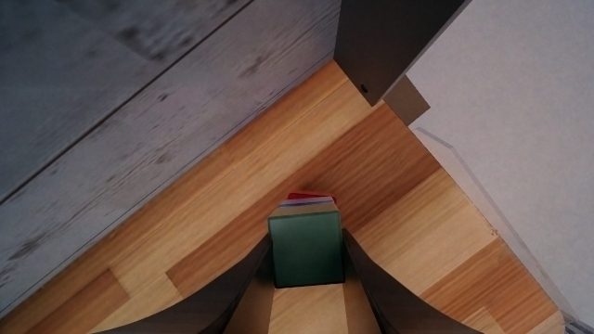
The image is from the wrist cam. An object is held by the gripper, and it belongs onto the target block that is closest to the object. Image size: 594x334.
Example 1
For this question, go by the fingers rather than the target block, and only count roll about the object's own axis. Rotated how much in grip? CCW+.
+6°
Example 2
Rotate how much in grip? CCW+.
-6°
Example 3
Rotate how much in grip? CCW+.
-6°
